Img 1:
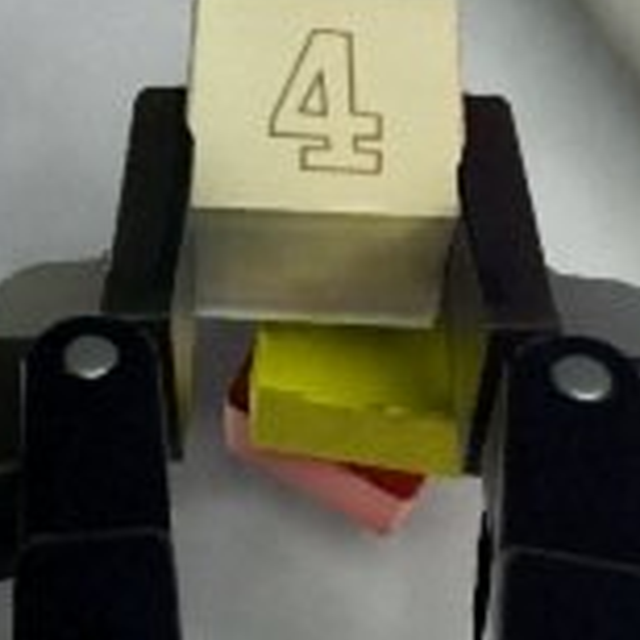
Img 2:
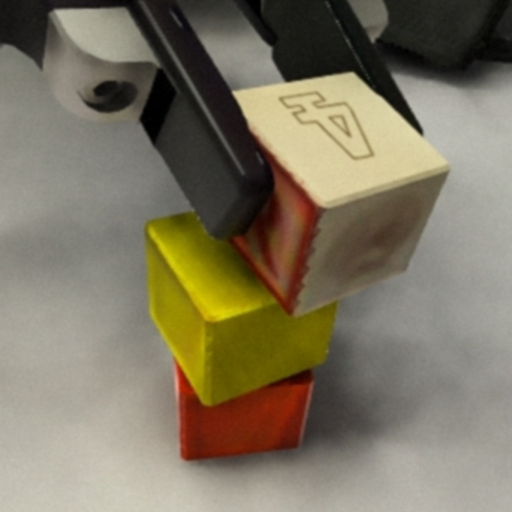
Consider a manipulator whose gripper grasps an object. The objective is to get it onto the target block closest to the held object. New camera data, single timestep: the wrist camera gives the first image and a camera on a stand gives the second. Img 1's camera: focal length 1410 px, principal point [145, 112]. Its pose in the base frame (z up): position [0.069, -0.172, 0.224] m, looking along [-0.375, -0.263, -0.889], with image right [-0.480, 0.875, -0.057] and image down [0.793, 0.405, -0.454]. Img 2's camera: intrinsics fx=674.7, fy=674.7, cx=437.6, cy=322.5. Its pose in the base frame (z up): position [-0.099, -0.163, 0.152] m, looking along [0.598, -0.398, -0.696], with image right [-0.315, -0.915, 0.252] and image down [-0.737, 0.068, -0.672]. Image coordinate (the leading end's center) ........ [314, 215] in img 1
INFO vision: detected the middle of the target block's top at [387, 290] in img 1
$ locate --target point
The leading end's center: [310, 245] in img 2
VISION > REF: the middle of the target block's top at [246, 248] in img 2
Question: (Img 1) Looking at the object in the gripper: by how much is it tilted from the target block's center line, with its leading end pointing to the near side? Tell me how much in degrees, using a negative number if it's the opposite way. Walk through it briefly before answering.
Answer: If it were straight, the object would be seen about 23° from end-on
It's seen about 29° from end-on
Its back end leans 29 - 23 = 6° to the far side, so its leading end points to the near side
=> 6
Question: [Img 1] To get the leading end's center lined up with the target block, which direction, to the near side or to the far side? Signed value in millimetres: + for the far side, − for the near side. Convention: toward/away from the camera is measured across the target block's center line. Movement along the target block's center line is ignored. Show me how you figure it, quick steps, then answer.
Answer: Img 1: leading end at [314, 215], target block at [387, 290]
Img 2: leading end at [310, 245], target block at [246, 248]
Let g be the gap along the axis, d the offset away from img 1's camera, and s the offset to the right in img 1
s ≈ -10.6 mm
In img 1 it looks 6.4 mm out along the axis: 0.35 g + 0.93 d + 0.08 s = 6.4
In img 2 it looks 2.0 mm out along the axis: 0.75 g - 0.6 d - 0.28 s = 2.0
Solving: g = 3.8 mm, d = 6.4 mm
=> -6.4
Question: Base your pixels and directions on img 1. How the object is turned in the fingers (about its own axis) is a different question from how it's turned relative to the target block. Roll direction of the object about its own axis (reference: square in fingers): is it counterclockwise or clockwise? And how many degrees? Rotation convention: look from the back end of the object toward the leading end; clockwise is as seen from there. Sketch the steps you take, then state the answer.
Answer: Across its leading end, its midline runs from [195, 211] to [434, 219]
Square in the fingers, that would run from [195, 211] to [434, 218]
So it's rolled about 0°
=> 0°
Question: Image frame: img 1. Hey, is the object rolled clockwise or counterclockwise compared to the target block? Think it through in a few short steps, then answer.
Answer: Across its leading end, its midline runs from [195, 211] to [434, 219]
Matched to the target block, that would run from [197, 199] to [433, 231]
So it's rolled about 6° counterclockwise
=> Counterclockwise
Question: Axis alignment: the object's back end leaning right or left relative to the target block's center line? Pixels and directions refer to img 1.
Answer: Left
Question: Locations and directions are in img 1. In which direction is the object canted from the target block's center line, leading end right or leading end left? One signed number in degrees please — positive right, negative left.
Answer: 2
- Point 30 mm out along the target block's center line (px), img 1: [415, 192]
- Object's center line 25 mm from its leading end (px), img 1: [322, 105]
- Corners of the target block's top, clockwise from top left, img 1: [282, 162], [519, 195], [503, 432], [248, 390]
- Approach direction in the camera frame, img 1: [0.06, 0.45, 0.89]
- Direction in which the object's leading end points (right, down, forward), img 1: [0.06, 0.54, 0.84]
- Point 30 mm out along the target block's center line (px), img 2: [255, 117]
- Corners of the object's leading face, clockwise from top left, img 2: [204, 216], [324, 181], [408, 272], [292, 322]
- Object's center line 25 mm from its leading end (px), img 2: [336, 146]
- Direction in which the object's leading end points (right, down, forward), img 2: [-0.33, 0.61, 0.72]
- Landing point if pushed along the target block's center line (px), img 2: [307, 258]
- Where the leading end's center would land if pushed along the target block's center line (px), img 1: [312, 226]
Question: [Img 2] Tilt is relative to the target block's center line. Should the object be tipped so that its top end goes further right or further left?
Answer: left
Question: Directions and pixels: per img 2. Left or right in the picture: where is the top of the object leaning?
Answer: Right
